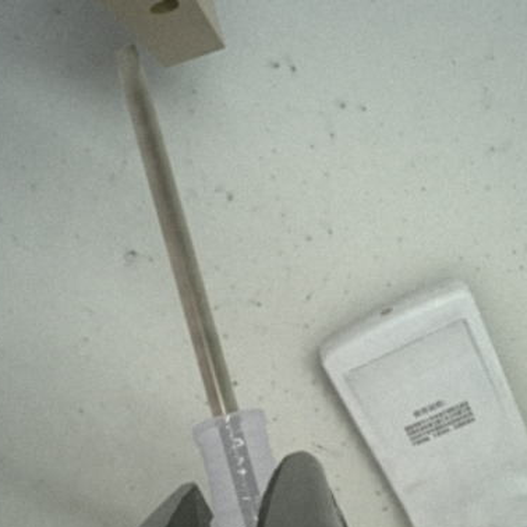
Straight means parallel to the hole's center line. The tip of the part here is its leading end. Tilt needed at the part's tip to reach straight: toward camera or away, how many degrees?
Toward, 18°

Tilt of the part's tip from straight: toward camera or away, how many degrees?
Away, 18°

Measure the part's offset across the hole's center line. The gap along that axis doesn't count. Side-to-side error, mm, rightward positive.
-9.1 mm

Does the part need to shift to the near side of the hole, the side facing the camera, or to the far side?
far

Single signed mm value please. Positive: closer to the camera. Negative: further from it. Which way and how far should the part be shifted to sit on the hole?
-3.0

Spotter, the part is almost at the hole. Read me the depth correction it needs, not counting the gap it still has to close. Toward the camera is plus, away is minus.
-3.0 mm
